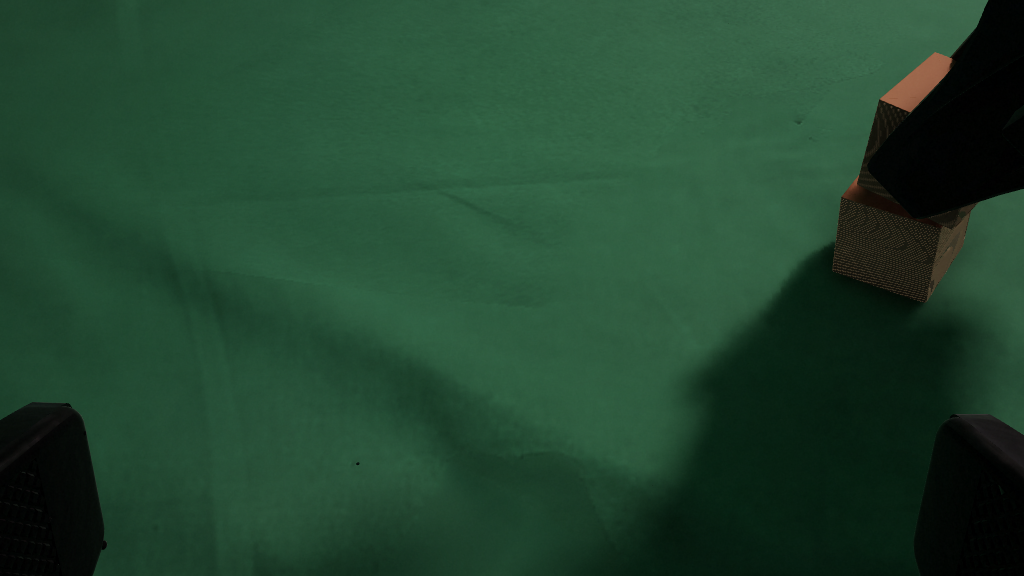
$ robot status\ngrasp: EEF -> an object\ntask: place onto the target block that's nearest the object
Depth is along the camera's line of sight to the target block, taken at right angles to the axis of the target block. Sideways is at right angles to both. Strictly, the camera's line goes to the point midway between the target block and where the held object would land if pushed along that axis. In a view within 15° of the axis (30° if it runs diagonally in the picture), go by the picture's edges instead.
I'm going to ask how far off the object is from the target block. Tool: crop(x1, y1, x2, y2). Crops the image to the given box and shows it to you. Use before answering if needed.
crop(704, 50, 1024, 370)
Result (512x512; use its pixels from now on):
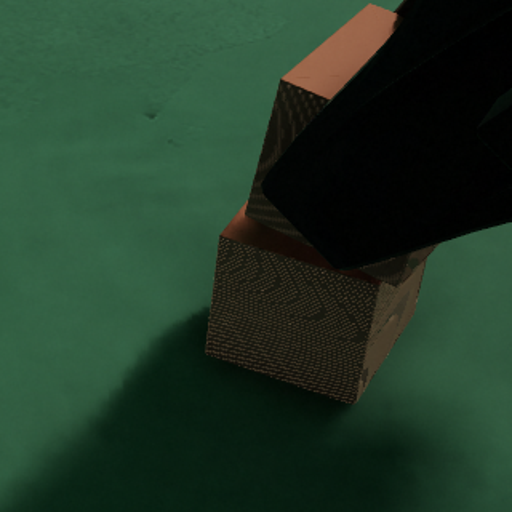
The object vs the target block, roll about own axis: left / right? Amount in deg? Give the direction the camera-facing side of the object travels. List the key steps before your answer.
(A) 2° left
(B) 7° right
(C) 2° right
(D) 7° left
Across its bottom, its midline runs from x=287, y=175 to x=439, y=245
Matched to the target block, that would run from x=282, y=180 to x=443, y=240
So it's rolled about 7° left
=> D
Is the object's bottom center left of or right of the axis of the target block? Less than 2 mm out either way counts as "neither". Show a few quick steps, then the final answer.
Bottom at x=361, y=209, target block at x=330, y=214
Gap along the axis ≈ 4.6 mm
Pushed straight on, it lands at x=357, y=230
Its miss has a component of 29.2 px right
Scale that way ≈ 5.85 px/mm
Offset = 29.2 / 5.85 = 5.0 mm
=> right
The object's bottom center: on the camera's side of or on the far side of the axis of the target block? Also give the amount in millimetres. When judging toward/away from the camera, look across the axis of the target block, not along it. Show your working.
Bottom at x=361, y=209, target block at x=330, y=214
Gap along the axis ≈ 4.6 mm
Pushed straight on, it lands at x=357, y=230
Its miss has a component of 12.6 px towards the camera
Scale that way ≈ 3.32 px/mm
Offset = 12.6 / 3.32 = 3.8 mm
=> 3.8 mm to the camera's side
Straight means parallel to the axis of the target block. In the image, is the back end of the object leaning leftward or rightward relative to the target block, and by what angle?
Rightward, 6°
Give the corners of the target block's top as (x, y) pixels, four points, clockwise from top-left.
x=286, y=148, x=443, y=192, x=380, y=286, x=217, y=235
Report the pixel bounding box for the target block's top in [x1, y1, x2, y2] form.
[217, 148, 443, 286]
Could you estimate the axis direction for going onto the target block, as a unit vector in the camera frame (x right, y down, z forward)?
[0.12, 0.73, 0.67]
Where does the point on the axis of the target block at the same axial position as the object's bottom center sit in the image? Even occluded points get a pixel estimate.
x=334, y=193
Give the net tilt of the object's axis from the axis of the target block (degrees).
6
